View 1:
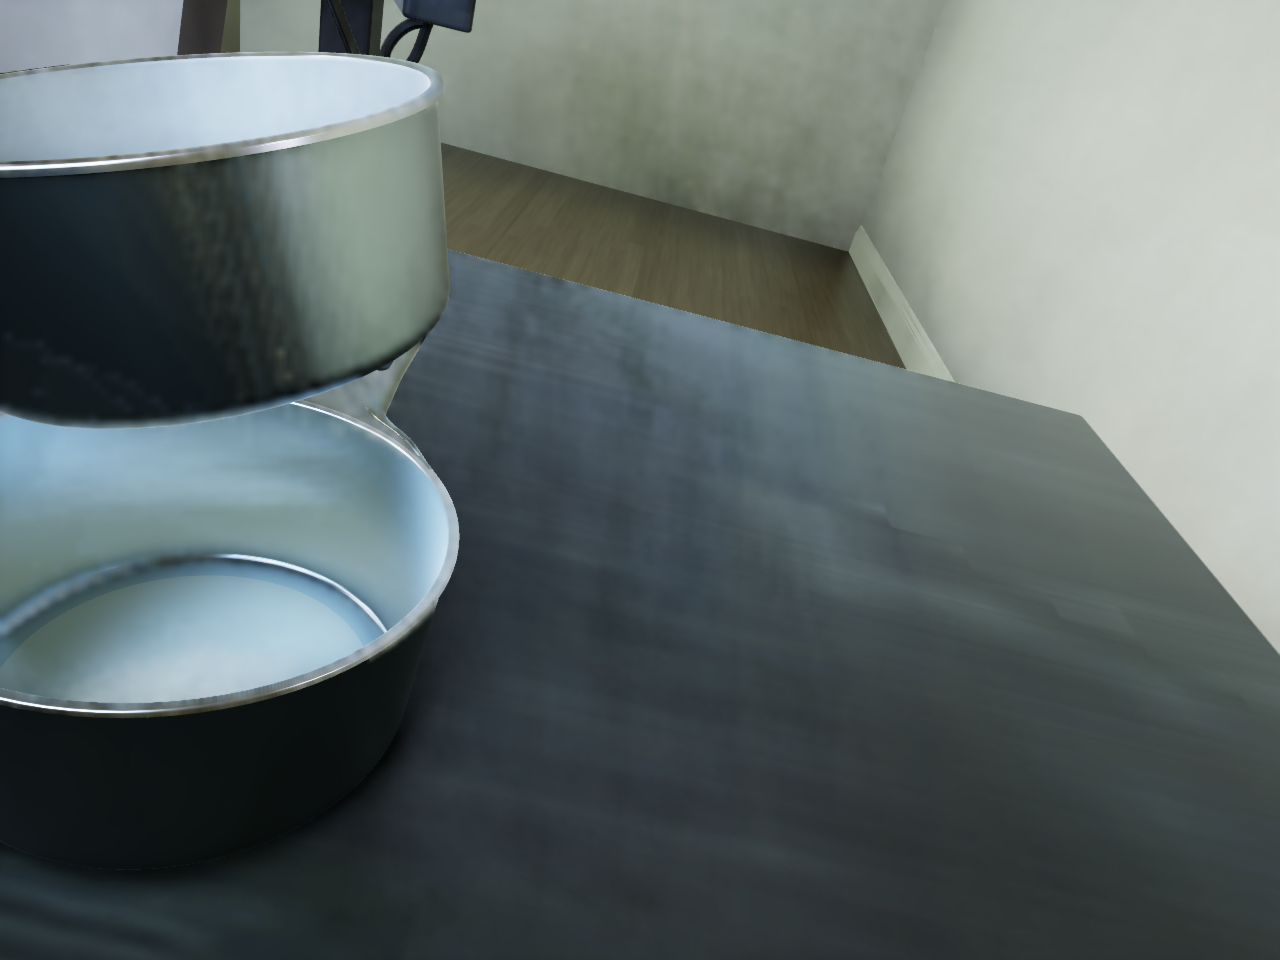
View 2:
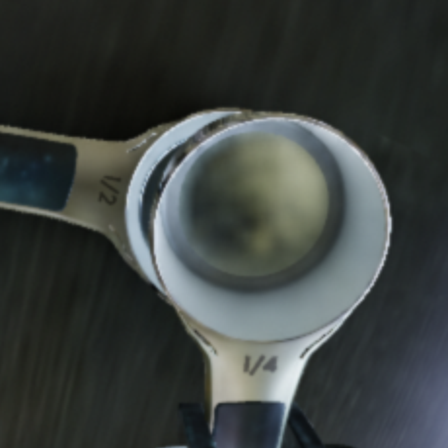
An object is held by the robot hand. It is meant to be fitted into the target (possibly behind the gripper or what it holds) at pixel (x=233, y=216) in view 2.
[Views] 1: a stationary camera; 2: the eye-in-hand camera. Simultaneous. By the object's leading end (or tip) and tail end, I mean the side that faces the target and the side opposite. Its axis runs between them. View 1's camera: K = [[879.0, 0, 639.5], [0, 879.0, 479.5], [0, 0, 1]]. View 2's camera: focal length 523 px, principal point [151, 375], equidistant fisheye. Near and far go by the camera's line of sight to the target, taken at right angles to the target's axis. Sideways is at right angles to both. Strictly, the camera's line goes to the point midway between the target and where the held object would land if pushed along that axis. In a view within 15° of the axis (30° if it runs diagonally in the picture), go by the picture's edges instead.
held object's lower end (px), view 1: [226, 324]
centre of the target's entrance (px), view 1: [189, 508]
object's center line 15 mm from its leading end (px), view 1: [188, 198]
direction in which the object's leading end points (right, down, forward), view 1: [0.02, 0.83, 0.55]
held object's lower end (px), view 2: [254, 206]
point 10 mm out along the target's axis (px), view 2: [238, 218]
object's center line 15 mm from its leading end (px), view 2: [265, 224]
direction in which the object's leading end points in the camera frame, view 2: [-0.01, -0.58, 0.81]
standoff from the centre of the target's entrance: 28.5 mm
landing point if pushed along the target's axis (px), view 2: [236, 202]
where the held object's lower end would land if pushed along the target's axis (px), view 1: [225, 516]

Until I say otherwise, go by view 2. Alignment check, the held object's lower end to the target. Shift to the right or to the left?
left

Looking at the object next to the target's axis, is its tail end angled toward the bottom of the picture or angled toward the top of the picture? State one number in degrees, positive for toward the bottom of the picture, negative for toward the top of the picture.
15

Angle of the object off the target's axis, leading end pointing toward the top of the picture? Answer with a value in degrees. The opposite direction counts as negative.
15

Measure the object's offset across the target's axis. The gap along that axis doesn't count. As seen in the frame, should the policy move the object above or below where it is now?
Below

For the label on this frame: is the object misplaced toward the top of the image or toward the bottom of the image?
Top

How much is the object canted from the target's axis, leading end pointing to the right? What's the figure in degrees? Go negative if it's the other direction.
0
